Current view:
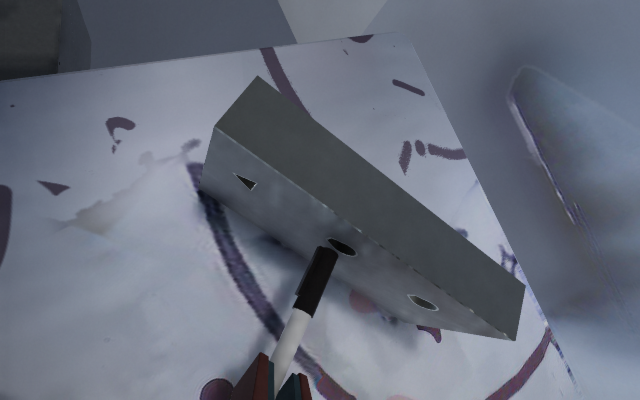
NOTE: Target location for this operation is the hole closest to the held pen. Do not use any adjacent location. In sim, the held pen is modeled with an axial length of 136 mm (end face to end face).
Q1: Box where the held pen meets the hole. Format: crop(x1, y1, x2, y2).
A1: crop(270, 210, 390, 330)
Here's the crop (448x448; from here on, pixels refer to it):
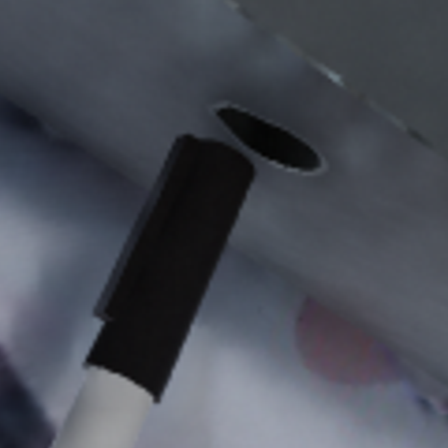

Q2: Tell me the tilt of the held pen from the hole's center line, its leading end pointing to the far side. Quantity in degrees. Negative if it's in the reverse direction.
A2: +4

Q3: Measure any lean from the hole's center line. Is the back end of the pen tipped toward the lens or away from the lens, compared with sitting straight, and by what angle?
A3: Toward the lens, 4°

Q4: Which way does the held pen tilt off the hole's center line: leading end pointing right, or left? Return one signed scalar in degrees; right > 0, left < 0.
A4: -2

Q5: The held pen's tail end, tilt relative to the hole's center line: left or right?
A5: Right

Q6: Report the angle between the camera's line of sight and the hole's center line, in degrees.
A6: 71°

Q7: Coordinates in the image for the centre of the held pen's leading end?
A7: (219, 151)

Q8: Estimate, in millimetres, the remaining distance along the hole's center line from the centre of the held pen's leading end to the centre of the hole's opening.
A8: 6 mm

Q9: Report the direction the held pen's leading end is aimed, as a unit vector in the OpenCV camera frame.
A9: [0.41, -0.77, 0.49]

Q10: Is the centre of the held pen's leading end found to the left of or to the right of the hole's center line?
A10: Left

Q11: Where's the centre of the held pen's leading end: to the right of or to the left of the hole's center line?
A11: Left

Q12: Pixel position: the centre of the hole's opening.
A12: (267, 139)

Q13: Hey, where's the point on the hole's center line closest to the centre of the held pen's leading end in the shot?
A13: (251, 173)

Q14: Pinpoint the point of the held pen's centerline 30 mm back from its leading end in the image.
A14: (128, 350)

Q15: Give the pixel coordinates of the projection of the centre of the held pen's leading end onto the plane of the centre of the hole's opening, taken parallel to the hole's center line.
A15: (236, 118)
